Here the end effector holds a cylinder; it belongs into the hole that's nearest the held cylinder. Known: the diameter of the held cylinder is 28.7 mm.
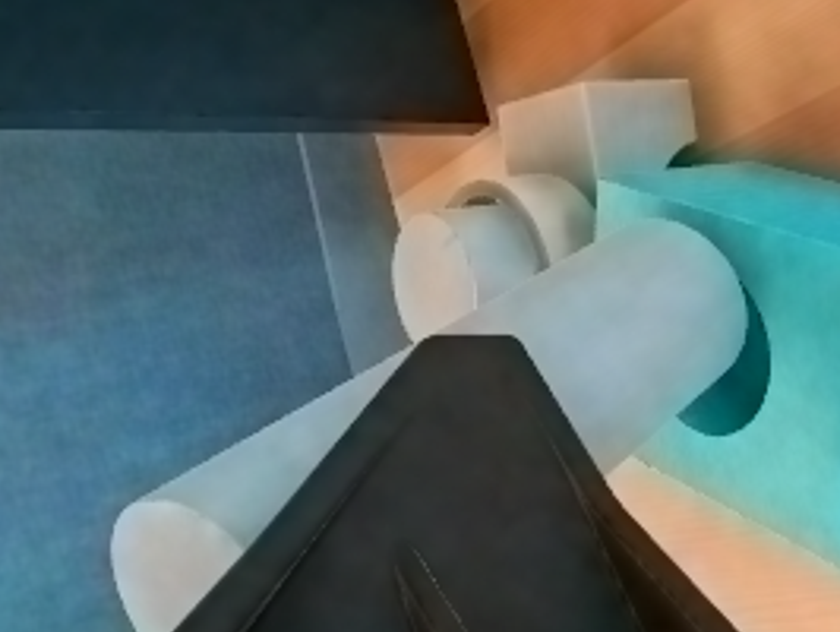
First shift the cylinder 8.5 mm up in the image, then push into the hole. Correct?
No. That move goes the wrong way. Swing the cylinder's back end 15 degrees up in the image and 12 degrees away from the camera, pivoting on its leading end. Shift the cylinder 8.5 mm down in the image. Then guide it straight in.
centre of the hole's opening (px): [703, 348]
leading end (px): [668, 303]
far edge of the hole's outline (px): [646, 360]
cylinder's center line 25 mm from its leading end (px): [581, 365]
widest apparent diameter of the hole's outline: 179 px
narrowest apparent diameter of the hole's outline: 123 px
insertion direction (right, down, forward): [0.71, -0.17, 0.68]
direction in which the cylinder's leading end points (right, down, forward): [0.48, -0.38, 0.79]
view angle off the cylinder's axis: 38 degrees
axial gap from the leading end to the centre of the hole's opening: 5.1 mm
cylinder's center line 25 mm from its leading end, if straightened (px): [544, 328]
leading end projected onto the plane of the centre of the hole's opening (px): [691, 298]
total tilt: 19 degrees
